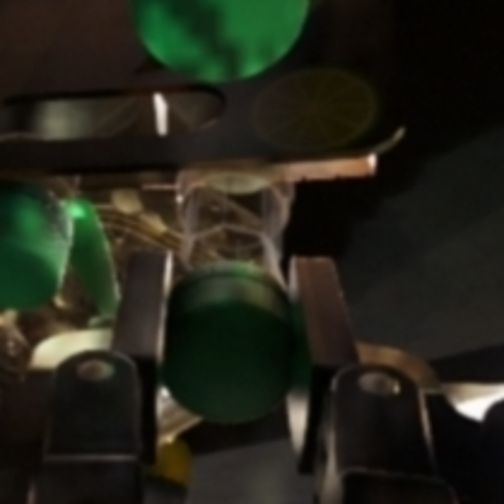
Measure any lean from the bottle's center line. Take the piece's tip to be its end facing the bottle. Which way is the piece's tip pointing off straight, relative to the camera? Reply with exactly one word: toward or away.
away
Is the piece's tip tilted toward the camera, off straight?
No.
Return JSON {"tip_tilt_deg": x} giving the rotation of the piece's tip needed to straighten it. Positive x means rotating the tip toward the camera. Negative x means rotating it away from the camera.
{"tip_tilt_deg": 25}
